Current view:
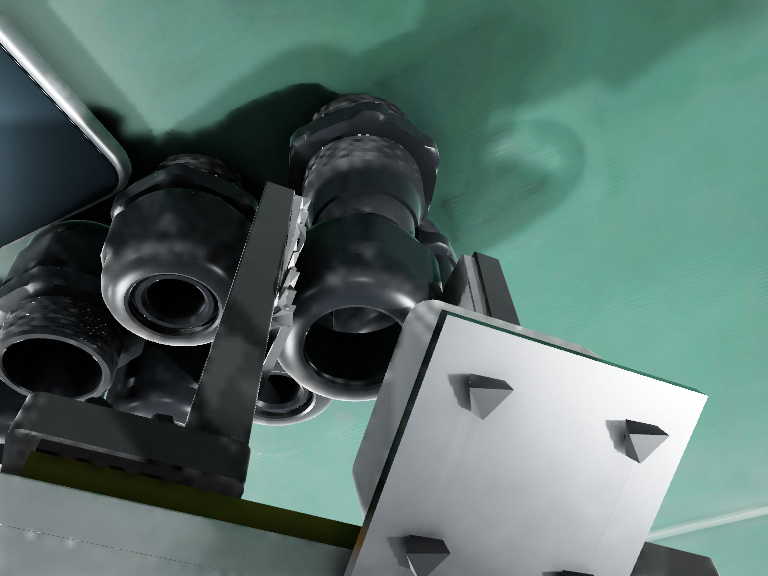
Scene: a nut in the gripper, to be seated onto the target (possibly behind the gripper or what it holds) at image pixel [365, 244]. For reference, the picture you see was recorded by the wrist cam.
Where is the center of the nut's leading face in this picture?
(356, 280)
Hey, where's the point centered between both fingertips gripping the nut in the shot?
(365, 272)
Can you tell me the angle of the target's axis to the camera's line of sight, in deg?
41 deg
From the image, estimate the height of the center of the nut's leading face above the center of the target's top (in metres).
0.0052 m
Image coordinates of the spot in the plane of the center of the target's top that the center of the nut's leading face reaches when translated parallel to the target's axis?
(355, 266)
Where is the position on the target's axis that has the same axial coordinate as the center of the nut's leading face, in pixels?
(366, 258)
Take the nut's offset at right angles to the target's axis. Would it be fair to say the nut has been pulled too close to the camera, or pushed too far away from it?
pushed
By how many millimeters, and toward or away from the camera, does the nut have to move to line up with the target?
6.9 mm toward the camera.
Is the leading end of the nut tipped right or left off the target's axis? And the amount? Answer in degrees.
Right, 1 deg
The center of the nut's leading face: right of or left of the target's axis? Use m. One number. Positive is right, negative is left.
-0.0029
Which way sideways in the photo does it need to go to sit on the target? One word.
right
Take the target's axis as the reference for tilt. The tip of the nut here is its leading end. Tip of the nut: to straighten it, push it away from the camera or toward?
Toward
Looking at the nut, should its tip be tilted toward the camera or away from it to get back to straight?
toward
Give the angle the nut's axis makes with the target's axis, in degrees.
9 deg
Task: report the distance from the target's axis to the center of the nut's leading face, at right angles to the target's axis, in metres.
0.0075 m
